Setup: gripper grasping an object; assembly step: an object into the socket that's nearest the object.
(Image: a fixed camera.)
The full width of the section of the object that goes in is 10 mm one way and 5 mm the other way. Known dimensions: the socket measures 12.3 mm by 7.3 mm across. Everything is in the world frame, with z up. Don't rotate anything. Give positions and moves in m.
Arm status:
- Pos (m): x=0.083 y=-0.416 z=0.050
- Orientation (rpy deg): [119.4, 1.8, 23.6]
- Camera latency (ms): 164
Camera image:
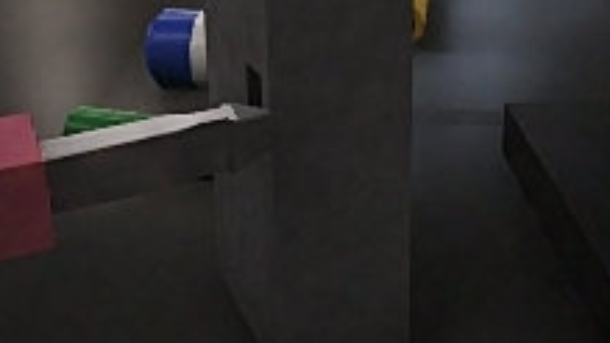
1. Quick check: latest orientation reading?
[119.4, 1.8, 23.6]
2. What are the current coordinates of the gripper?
x=0.083 y=-0.416 z=0.050
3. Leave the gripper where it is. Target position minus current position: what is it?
x=0.000 y=0.000 z=0.000
